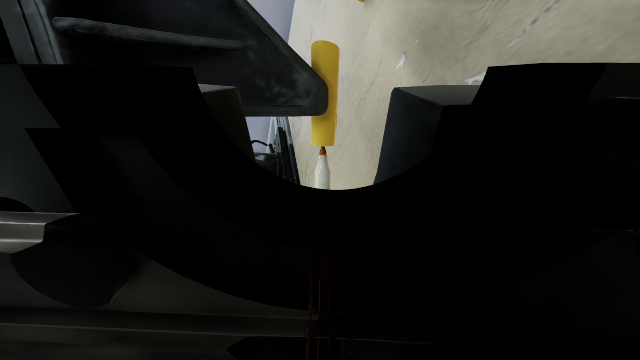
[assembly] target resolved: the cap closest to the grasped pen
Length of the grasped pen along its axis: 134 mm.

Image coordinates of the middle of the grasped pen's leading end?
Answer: [322, 145]
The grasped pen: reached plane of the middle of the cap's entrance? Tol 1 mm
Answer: yes
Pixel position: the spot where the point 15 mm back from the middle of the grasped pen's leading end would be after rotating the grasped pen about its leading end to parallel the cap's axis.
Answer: [322, 174]
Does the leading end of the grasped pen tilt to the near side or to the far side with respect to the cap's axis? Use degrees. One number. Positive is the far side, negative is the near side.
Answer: 1
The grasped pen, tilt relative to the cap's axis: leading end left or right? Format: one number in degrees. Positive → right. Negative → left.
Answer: -1
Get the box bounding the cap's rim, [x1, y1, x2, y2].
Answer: [313, 143, 332, 146]
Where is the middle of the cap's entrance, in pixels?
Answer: [323, 144]
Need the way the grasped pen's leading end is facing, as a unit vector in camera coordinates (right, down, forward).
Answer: [0.01, -0.96, -0.28]
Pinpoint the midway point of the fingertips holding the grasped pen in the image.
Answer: [322, 240]
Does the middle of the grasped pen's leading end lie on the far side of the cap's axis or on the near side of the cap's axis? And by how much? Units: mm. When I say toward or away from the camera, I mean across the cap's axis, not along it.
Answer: Can't tell exactly from this view: probably between 9.0 mm to the near side and 5.0 mm to the far side. I'd look again from closer, or from another side.
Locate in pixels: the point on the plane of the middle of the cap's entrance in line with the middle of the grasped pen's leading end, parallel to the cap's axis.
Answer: [323, 143]
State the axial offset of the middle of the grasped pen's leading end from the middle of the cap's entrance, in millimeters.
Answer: 0.6
